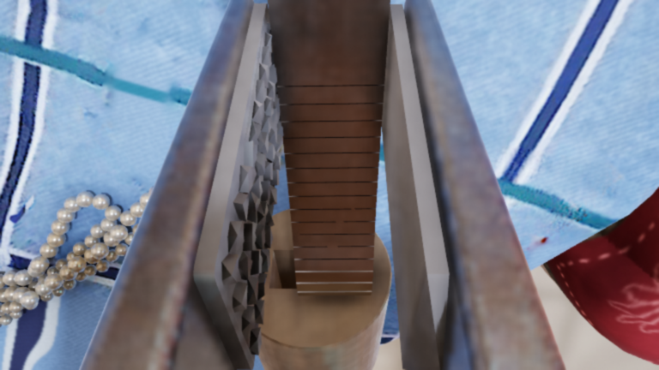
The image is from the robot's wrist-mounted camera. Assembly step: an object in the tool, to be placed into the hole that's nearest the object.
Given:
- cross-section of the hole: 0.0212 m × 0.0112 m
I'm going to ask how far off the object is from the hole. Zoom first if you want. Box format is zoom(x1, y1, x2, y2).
zoom(170, 0, 540, 370)
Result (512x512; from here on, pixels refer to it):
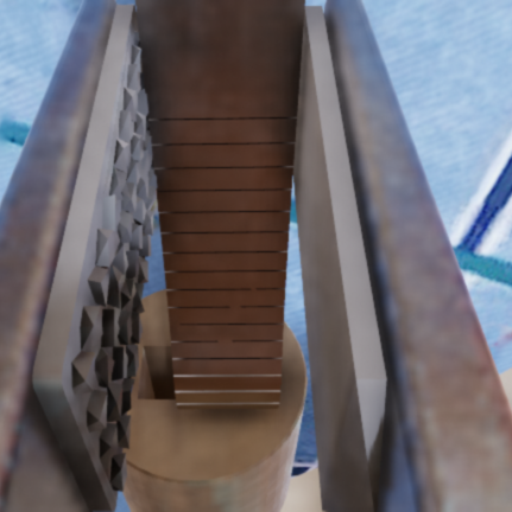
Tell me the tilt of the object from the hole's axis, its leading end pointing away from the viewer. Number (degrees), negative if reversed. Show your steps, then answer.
If it were straight, the object would be seen about 25° from end-on
It's seen about 39° from end-on
Its back end leans 39 - 25 = 14° away from the viewer, so its leading end points toward the viewer
=> -14
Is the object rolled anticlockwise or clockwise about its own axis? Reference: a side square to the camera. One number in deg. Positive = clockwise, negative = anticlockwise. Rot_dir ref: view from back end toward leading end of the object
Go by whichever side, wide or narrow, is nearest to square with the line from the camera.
1
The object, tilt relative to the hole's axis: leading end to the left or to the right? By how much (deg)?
left, 1°
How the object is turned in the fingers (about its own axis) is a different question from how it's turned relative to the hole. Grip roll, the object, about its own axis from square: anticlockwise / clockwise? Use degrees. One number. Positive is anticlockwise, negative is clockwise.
1
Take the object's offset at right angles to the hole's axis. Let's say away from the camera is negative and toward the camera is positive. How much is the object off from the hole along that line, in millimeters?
+6.7 mm
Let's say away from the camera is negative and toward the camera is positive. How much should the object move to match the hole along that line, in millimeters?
-6.7 mm
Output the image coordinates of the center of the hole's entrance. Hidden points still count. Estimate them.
(196, 372)
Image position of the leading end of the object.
(228, 403)
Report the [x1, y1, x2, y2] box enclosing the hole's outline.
[137, 345, 252, 400]
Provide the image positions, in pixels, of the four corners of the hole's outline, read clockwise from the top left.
(143, 345), (252, 346), (252, 400), (137, 399)
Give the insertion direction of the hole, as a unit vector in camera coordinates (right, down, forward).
[0.02, 0.61, 0.79]
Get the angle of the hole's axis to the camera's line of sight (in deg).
28°
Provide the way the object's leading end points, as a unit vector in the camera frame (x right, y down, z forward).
[0.02, 0.78, 0.63]
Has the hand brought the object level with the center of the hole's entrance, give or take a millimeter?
yes
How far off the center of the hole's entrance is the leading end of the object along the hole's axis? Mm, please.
0.1 mm
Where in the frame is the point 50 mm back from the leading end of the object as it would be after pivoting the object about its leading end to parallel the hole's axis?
(223, 226)
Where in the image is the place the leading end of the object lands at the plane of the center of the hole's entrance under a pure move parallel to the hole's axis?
(228, 403)
